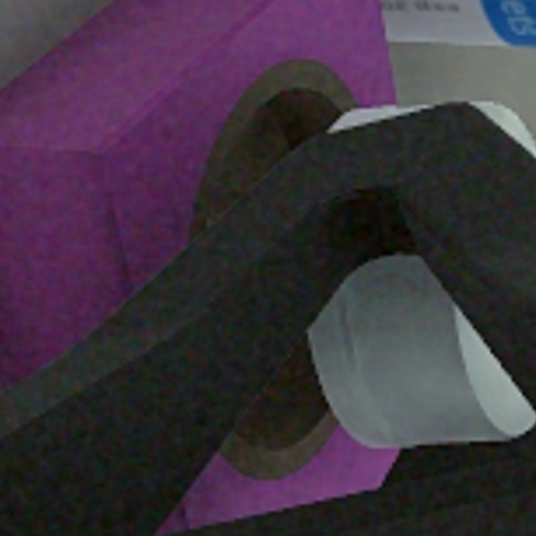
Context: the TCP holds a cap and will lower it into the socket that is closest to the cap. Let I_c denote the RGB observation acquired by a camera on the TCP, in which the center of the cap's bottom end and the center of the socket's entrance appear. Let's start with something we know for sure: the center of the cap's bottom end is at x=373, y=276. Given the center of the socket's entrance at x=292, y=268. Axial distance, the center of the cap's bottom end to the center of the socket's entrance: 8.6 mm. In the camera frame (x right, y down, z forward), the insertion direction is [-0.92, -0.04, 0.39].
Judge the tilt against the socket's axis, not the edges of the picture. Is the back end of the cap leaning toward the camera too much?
No
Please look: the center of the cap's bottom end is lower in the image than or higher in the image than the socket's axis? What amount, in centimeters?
0.01 cm lower
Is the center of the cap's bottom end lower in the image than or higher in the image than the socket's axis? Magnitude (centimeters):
0.01 cm lower
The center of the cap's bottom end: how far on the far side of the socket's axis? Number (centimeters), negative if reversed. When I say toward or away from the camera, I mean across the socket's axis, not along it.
-0.21
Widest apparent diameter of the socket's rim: 365 px
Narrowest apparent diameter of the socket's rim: 169 px
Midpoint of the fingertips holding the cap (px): x=447, y=284
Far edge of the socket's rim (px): x=370, y=275
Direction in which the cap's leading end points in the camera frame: [-0.94, 0.09, 0.34]
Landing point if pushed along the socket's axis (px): x=280, y=268
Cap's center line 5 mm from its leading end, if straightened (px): x=429, y=281
